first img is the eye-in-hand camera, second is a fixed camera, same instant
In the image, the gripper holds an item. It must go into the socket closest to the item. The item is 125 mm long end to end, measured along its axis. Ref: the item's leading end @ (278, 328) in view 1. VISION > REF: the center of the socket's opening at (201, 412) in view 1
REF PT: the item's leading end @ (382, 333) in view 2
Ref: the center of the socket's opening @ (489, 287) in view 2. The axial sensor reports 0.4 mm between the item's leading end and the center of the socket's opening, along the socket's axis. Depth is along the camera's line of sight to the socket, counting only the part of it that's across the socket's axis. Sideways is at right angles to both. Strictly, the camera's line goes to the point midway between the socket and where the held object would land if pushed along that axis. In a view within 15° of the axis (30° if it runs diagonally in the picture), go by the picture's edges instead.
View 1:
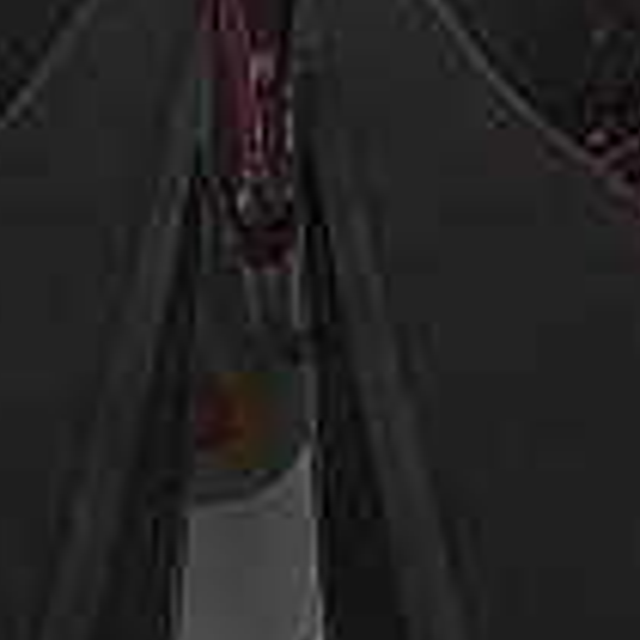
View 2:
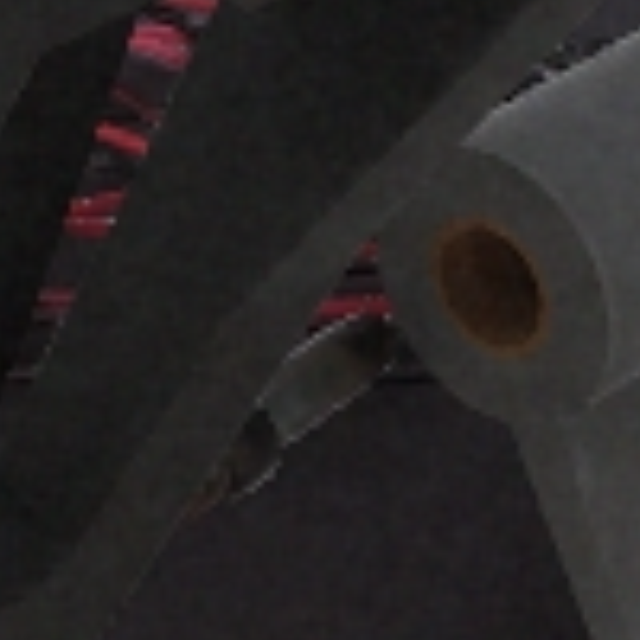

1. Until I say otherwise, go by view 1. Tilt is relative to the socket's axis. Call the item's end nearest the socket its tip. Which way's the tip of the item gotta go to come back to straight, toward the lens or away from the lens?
Away
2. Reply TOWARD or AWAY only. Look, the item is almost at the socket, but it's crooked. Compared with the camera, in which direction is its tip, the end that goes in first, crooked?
TOWARD
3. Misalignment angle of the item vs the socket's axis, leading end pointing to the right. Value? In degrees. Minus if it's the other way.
0
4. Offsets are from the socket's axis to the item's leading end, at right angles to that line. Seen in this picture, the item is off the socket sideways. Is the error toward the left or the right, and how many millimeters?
Toward the right, 6.7 mm
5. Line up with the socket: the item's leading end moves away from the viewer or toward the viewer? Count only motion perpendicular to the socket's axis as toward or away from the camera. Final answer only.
Toward
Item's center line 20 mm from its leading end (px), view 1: (257, 164)
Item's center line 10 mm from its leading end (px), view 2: (262, 417)
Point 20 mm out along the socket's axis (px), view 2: (240, 436)
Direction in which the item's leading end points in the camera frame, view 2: [0.63, -0.44, 0.64]
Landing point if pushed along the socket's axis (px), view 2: (387, 330)
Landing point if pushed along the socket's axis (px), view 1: (278, 331)
